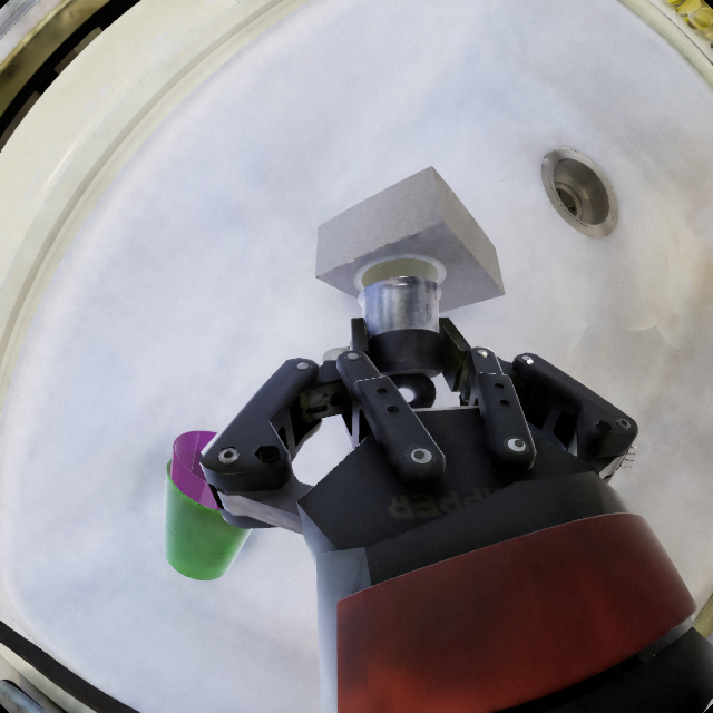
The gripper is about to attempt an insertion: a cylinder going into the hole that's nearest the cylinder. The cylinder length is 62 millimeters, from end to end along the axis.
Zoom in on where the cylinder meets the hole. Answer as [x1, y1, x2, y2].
[230, 140, 500, 410]
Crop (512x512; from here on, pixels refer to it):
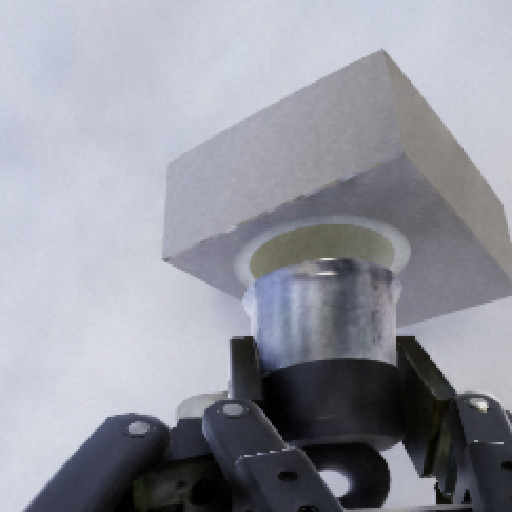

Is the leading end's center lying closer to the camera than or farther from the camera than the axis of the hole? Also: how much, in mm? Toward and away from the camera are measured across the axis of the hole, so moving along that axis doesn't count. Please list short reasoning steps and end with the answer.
Leading end at (322, 296), hole at (322, 262)
Gap along the axis ≈ 17.6 mm
Pushed straight in, it lands at (318, 240)
Its miss has a component of 22.5 px closer to the camera
Scale that way ≈ 1.75 px/mm
Offset = 22.5 / 1.75 = 12.9 mm
Answer: closer, 12.9 mm

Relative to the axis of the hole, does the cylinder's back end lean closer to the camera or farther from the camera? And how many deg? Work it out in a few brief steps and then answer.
If it were straight, the cylinder would be seen about 63° from end-on
It's seen about 63° from end-on
Its back end leans 63 - 63 = 0°
Answer: 0°
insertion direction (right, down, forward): [-0.01, -0.96, 0.29]
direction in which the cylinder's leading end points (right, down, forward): [-0.01, -0.96, 0.29]
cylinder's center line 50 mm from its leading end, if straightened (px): (331, 483)
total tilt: 0°
